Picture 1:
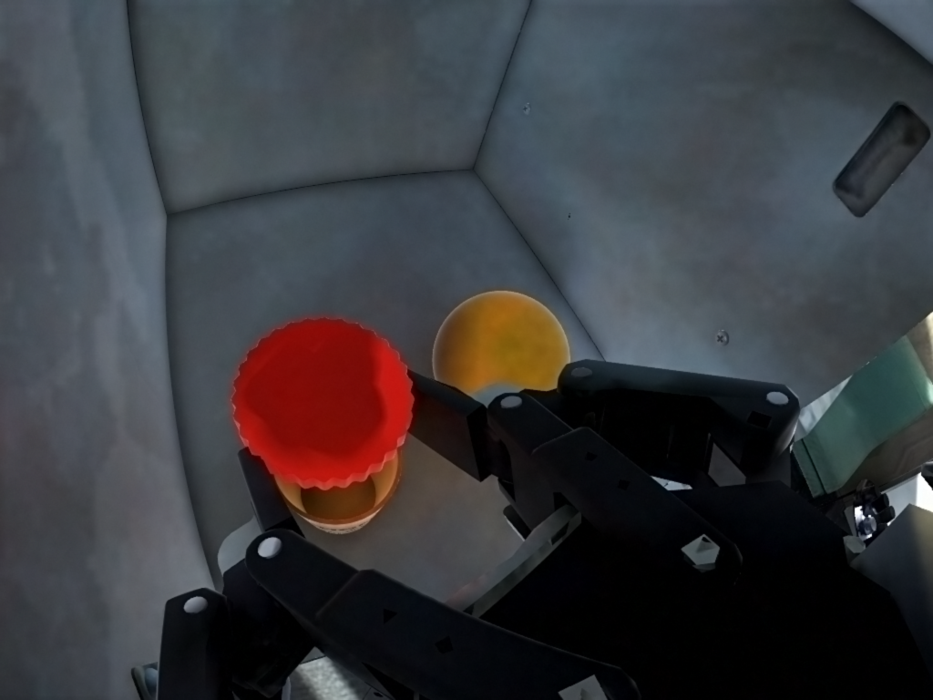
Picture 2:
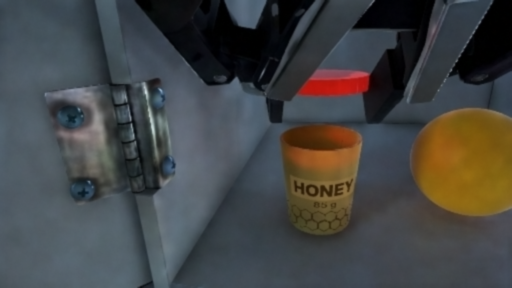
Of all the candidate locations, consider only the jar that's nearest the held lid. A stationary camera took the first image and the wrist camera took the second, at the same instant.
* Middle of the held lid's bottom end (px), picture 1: (323, 403)
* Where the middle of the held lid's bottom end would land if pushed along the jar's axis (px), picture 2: (320, 132)
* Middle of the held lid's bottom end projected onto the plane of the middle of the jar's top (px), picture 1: (326, 436)
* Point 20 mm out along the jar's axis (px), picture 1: (332, 434)
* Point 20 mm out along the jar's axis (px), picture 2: (320, 101)
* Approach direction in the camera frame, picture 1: [-0.25, 0.53, 0.81]
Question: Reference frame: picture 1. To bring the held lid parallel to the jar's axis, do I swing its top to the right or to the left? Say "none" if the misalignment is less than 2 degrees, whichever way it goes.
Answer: none
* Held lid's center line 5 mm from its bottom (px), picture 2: (321, 79)
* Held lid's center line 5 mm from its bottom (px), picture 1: (322, 395)
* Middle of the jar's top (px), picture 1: (334, 456)
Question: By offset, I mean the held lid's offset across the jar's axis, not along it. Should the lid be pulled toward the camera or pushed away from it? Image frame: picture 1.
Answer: pulled
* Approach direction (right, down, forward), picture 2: [0.05, 0.94, 0.34]
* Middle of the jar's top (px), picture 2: (320, 136)
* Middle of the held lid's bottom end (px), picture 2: (321, 88)
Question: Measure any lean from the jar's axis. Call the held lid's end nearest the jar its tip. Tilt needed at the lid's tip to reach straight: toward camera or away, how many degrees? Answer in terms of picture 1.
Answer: Away, 2°
